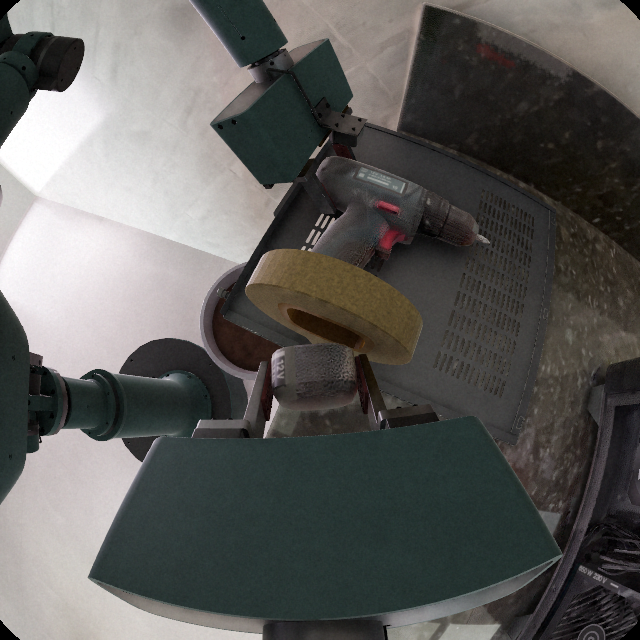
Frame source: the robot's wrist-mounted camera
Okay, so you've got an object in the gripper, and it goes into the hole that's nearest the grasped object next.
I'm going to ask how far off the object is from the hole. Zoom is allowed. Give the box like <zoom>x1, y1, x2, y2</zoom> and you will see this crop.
<zoom>250, 270, 390, 410</zoom>
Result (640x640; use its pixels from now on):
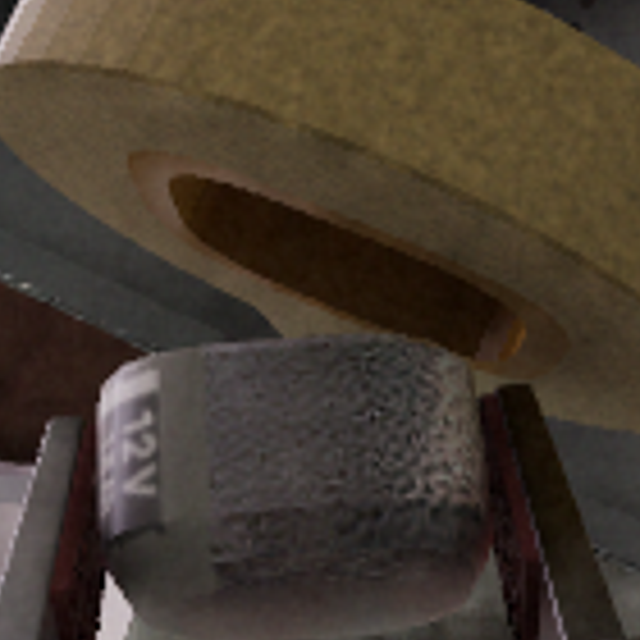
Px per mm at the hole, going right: 6.8
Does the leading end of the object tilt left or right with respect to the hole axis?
Left
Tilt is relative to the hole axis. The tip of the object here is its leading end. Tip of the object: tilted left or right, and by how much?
Left by 25°
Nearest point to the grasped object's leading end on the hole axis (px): (287, 407)
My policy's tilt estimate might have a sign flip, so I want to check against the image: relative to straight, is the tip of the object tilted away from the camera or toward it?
The tip is tilted away from the camera.
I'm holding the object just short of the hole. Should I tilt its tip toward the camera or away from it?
Toward the camera.
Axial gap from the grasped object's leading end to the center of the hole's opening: 21 mm
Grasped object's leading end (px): (288, 408)
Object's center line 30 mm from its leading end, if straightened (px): (205, 597)
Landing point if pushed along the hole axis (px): (346, 276)
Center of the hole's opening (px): (344, 275)
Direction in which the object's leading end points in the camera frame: [-0.07, -0.86, 0.50]
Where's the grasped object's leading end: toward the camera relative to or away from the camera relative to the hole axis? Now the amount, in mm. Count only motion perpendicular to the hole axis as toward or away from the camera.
Hard to tell from this view: somewhere between 8 mm toward and 6 mm away. A closer look or another angle would help.
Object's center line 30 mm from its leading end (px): (302, 607)
